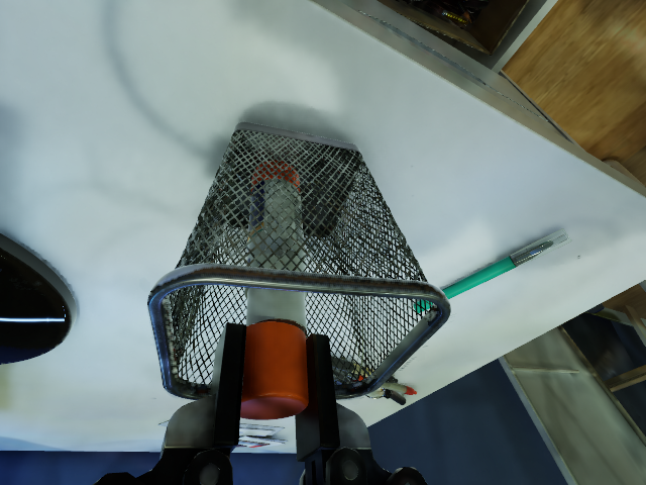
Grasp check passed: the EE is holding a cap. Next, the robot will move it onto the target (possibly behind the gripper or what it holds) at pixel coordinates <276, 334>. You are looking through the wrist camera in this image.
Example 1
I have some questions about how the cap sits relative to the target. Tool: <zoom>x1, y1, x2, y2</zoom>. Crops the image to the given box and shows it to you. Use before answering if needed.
<zoom>200, 290, 340, 430</zoom>
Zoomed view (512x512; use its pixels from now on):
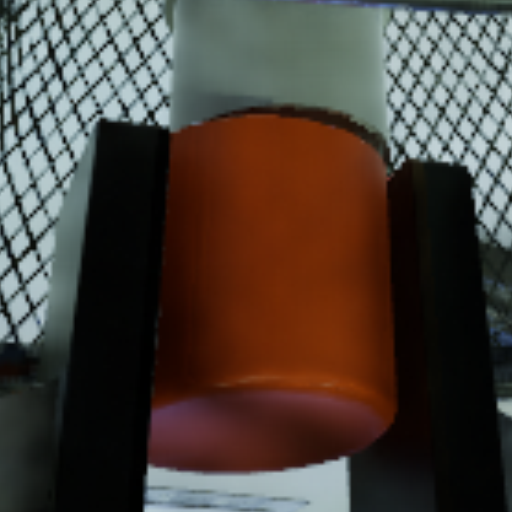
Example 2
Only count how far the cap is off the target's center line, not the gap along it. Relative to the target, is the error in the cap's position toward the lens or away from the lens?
Toward the lens
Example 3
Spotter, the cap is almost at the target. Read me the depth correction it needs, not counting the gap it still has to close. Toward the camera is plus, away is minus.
-2 mm
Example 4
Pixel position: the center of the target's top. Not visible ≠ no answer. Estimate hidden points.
[279, 161]
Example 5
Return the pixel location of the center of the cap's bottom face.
[256, 179]
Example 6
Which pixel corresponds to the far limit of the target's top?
[278, 211]
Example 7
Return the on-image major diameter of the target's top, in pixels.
224 px
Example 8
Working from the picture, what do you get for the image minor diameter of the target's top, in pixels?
105 px
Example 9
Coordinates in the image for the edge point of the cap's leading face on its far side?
[256, 236]
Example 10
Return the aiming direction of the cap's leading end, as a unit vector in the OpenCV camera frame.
[-0.08, -0.74, 0.66]
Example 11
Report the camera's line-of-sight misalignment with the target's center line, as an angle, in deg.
62 deg
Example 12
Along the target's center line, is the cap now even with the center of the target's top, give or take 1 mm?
no
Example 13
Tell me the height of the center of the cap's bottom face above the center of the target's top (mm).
3 mm
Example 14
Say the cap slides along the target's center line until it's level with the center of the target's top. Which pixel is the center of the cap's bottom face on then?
[256, 153]
